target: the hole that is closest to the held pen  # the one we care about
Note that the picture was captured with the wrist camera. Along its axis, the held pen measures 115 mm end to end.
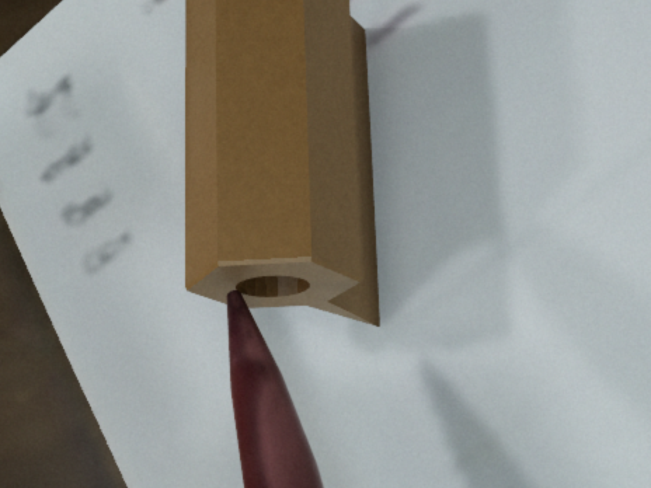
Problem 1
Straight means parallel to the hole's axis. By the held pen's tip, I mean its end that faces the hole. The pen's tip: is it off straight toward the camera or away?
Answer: Away, by 25°.
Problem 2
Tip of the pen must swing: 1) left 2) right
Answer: 2
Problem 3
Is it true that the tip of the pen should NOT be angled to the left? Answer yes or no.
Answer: yes
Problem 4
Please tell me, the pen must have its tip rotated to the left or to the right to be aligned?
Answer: To the right.
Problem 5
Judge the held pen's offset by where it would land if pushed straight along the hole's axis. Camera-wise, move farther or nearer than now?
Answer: Farther
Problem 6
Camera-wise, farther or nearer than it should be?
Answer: Nearer
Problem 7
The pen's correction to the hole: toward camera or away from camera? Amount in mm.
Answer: Away from camera, 2.8 mm.
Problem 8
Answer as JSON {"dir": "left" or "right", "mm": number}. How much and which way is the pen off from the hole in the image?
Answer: {"dir": "left", "mm": 5.4}
